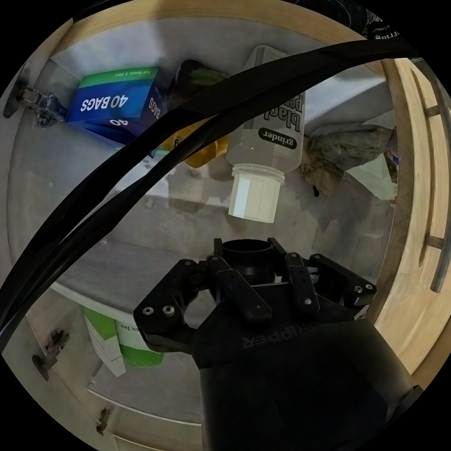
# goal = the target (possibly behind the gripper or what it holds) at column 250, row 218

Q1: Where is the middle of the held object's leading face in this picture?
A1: (246, 244)
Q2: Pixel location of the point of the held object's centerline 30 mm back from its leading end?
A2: (246, 275)
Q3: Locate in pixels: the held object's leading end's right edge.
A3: (273, 244)
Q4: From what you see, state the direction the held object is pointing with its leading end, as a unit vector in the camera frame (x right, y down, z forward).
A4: [-0.03, -0.99, -0.15]
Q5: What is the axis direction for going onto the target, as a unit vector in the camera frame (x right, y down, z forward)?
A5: [0.17, -0.97, -0.14]
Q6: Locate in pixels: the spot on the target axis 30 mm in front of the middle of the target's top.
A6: (244, 249)
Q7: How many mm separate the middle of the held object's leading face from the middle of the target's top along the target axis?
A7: 23.0 mm
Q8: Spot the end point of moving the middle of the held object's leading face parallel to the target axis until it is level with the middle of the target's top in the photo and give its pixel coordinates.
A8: (251, 218)
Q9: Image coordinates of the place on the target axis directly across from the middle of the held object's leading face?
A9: (245, 242)
